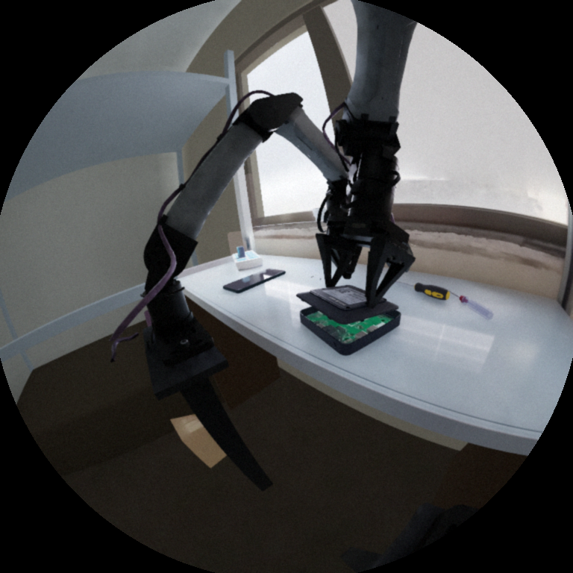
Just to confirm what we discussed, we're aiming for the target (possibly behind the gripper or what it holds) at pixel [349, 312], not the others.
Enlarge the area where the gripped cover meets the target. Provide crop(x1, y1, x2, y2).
crop(240, 230, 410, 400)
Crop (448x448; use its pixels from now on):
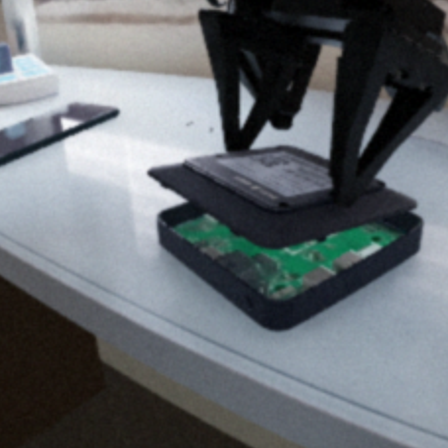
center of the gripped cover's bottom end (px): (281, 193)
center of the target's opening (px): (288, 218)
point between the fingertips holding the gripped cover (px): (282, 174)
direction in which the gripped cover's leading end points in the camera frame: [-0.02, 0.96, 0.28]
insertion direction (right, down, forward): [0.12, 0.93, 0.33]
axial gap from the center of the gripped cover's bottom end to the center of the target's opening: 16 mm
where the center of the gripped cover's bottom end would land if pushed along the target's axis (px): (281, 221)
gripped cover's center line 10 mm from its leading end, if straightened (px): (280, 175)
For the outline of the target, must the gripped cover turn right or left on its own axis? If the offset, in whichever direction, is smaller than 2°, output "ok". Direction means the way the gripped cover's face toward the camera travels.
ok
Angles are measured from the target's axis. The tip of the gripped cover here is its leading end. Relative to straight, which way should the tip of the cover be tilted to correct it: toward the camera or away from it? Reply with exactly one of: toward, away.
away
